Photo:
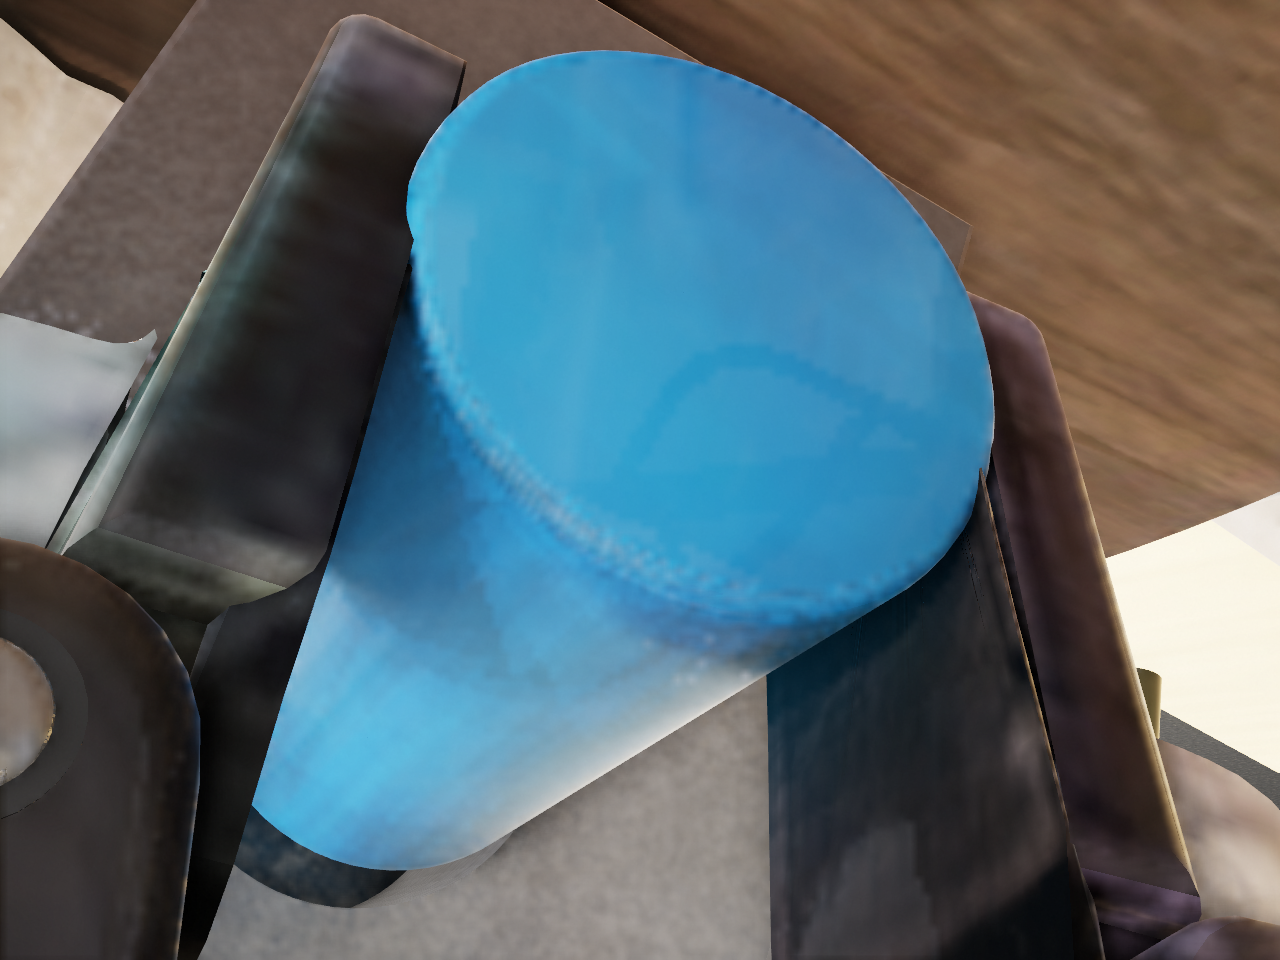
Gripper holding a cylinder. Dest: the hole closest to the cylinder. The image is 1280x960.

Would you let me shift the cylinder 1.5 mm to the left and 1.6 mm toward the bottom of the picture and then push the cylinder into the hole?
Not yet. Swing the cylinder's tail end 3 deg to the left and 7 deg toward the bottom of the picture, pivoting on its leading end. Then make that move, and slide it straight in.

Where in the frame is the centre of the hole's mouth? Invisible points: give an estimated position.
[371, 707]

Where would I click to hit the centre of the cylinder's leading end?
[395, 684]

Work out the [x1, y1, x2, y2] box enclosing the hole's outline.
[167, 527, 553, 908]

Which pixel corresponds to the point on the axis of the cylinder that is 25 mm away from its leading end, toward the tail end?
[494, 574]

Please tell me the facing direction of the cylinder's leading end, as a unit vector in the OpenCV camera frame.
[-0.42, 0.42, 0.80]

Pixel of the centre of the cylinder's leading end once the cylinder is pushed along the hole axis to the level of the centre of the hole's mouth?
[389, 689]
